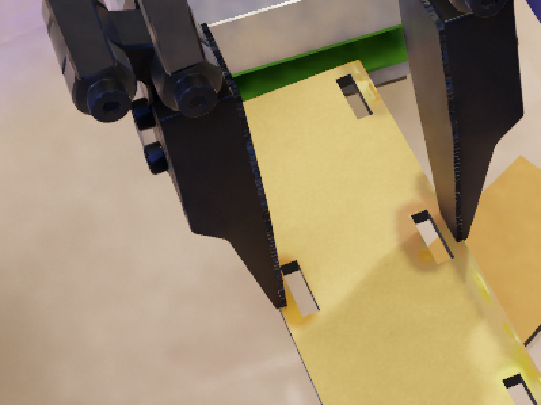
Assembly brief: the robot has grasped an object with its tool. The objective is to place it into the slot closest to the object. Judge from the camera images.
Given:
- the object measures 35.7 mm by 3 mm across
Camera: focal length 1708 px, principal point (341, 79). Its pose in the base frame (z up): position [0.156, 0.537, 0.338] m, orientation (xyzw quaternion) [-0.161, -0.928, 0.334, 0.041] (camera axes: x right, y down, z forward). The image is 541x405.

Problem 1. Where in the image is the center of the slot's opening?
(316, 68)

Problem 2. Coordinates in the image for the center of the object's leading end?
(279, 94)

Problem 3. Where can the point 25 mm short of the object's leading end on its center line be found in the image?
(319, 173)

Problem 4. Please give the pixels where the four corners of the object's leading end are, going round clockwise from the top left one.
(195, 119), (358, 59), (361, 69), (199, 129)

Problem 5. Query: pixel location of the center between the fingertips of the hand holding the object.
(367, 267)

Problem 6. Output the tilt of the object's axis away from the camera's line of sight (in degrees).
44

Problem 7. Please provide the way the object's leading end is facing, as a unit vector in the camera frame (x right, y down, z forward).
[-0.34, -0.61, 0.72]

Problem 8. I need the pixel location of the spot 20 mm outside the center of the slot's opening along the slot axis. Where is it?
(344, 110)

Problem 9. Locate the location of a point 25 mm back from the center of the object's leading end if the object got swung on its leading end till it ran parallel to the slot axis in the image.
(312, 148)

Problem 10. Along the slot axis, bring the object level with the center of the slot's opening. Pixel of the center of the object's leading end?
(275, 87)

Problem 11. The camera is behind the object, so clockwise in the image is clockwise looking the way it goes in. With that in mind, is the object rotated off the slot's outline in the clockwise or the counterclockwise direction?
It's rotated off in the counterclockwise direction.

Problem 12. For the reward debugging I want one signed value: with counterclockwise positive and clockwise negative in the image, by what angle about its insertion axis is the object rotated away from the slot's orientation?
4°

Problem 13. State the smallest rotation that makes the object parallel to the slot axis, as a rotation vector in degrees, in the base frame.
[14, 1, -1]

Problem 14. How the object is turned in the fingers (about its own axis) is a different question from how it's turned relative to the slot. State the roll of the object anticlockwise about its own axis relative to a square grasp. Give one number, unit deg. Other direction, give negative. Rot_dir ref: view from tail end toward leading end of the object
2

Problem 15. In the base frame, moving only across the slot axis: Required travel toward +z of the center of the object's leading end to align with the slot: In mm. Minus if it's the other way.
1.4

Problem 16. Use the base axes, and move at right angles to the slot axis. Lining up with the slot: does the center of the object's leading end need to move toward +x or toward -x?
-x

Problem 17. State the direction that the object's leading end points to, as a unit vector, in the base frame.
[0.02, -0.99, -0.16]

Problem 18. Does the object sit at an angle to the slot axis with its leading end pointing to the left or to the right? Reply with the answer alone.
Left

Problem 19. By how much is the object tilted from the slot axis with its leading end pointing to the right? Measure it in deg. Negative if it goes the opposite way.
-4

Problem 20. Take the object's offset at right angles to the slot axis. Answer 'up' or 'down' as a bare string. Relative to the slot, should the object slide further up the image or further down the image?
up

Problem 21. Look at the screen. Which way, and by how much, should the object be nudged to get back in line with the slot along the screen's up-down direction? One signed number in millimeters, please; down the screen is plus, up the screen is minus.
-3.0 mm

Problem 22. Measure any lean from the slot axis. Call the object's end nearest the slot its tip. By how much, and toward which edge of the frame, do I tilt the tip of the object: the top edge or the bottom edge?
14° toward the bottom edge

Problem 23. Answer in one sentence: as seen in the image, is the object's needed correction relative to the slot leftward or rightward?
Its needed correction is rightward.

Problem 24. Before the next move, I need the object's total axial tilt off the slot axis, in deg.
15
